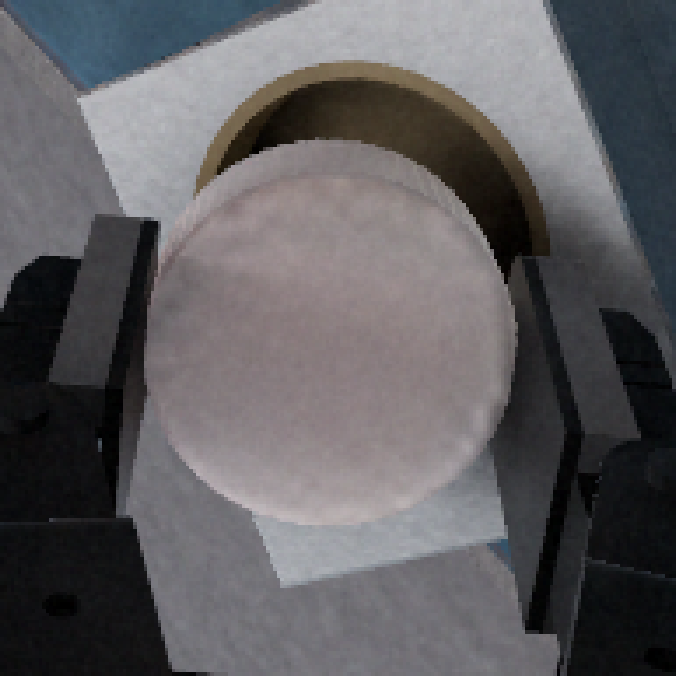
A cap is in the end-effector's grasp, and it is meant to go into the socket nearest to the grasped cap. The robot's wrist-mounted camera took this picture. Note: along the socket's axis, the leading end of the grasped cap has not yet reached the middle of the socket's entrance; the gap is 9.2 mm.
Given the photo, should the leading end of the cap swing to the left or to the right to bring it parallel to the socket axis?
Right
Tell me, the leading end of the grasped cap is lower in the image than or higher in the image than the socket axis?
Lower
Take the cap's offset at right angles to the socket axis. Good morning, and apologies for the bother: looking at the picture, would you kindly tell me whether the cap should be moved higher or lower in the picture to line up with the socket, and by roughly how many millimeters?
Higher, by 4.2 mm
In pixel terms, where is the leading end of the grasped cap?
[325, 307]
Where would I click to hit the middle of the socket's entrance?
[363, 249]
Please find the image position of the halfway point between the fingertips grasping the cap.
[328, 340]
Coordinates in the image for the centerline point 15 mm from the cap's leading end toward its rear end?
[329, 351]
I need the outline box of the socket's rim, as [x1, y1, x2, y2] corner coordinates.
[206, 79, 532, 411]
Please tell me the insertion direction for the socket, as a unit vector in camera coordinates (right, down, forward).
[0.38, -0.29, 0.88]
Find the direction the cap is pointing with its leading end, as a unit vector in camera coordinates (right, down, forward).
[-0.01, -0.27, 0.96]
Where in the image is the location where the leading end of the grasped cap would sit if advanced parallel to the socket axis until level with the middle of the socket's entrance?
[354, 282]
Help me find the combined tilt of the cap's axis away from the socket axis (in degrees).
23 degrees
